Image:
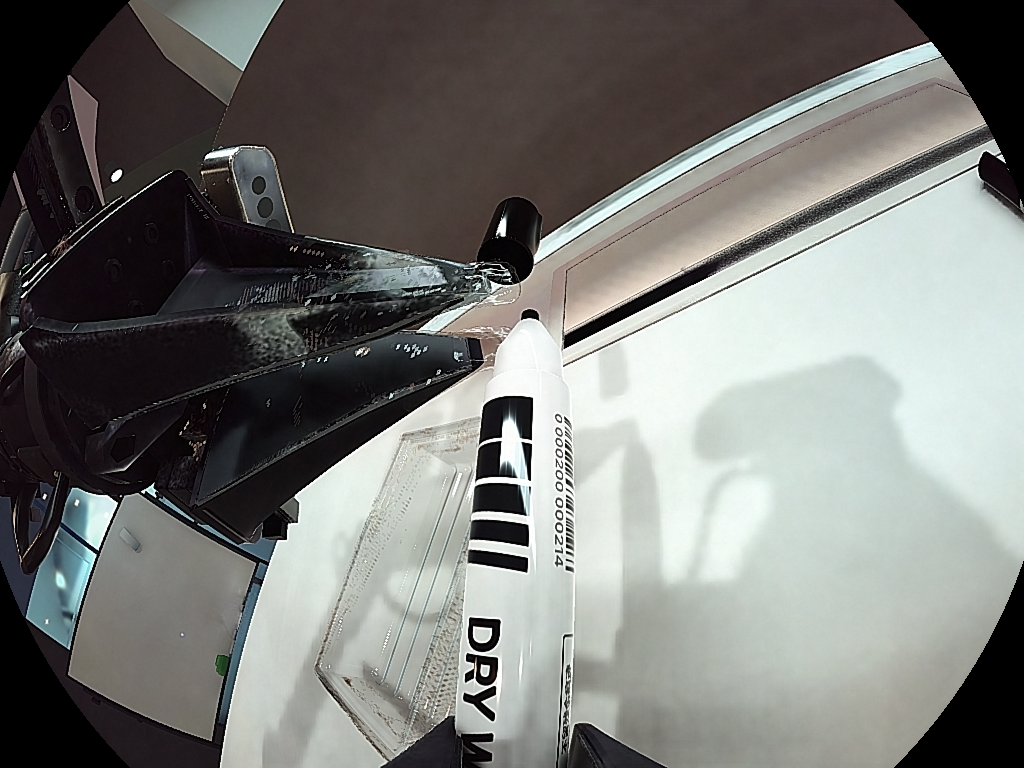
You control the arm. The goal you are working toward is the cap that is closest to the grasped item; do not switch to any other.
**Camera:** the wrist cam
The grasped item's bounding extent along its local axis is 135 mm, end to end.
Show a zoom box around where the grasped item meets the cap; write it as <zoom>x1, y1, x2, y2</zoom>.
<zoom>400, 210, 680, 490</zoom>
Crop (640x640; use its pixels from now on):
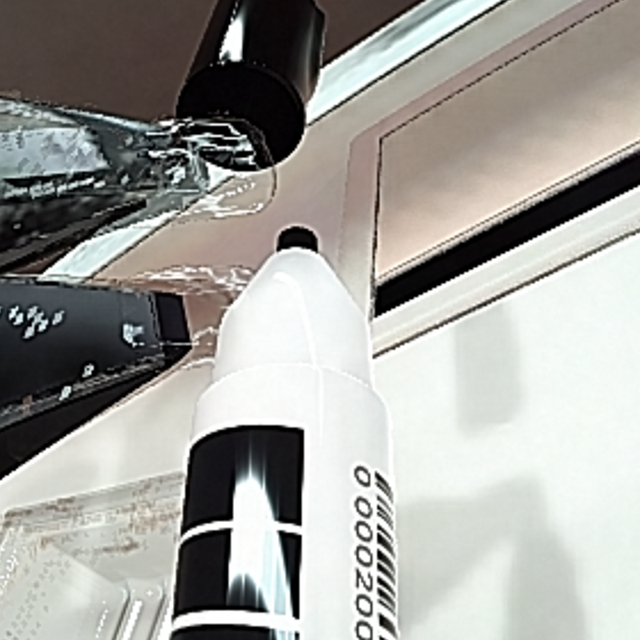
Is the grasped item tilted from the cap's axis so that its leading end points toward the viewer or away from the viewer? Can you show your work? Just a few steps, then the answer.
If it were straight, the grasped item would be seen about 37° from end-on
It's seen about 42° from end-on
Its rear end leans 42 - 37 = 5° away from the viewer, so its leading end points toward the viewer
Final answer: toward
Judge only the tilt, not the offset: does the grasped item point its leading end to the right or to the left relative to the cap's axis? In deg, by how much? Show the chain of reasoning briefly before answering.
Leading end at (297, 228)
30 mm back along its center line: (289, 500)
If it were straight, that would be at (266, 479)
The difference has a component of 27.9 px to the right
At about 13.59 px/mm, that's 27.9 / 13.59 = 2.1 mm
Its rear end leans asin(2.1 / 30) = 4° that way, so its leading end points to the left
Final answer: left, 4°
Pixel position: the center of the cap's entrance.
(240, 118)
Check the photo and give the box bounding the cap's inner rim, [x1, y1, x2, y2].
[182, 66, 299, 167]
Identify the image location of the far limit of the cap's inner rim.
(232, 166)
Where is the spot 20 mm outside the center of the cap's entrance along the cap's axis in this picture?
(215, 219)
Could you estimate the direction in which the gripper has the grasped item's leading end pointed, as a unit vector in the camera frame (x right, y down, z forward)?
[0.05, -0.80, 0.60]
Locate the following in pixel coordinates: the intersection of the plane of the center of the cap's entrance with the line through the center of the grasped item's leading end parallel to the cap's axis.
(310, 125)
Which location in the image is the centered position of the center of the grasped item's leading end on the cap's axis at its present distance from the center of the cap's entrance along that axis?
(214, 219)
